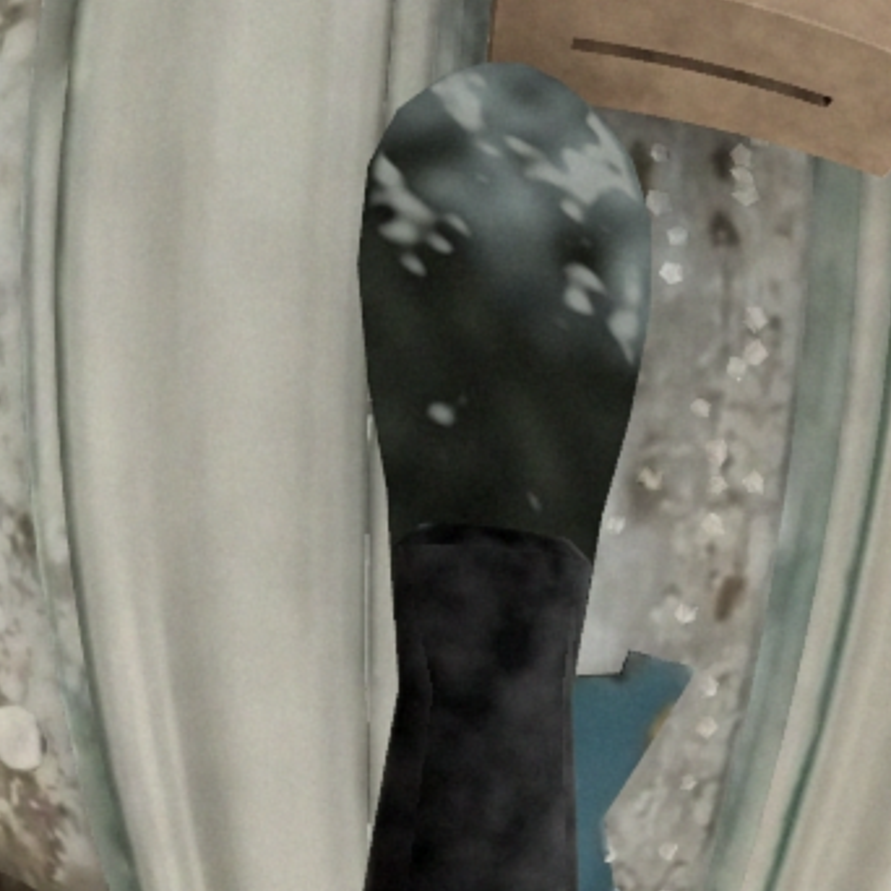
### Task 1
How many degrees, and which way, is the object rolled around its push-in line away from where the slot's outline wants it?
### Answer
11° clockwise.
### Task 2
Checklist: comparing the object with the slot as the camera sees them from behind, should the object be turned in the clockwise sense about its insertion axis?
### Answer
No
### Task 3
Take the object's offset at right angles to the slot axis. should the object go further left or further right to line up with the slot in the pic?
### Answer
further right
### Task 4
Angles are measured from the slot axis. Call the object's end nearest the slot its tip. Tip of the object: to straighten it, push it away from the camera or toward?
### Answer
Toward
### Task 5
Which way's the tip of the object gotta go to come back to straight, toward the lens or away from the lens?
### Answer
Toward
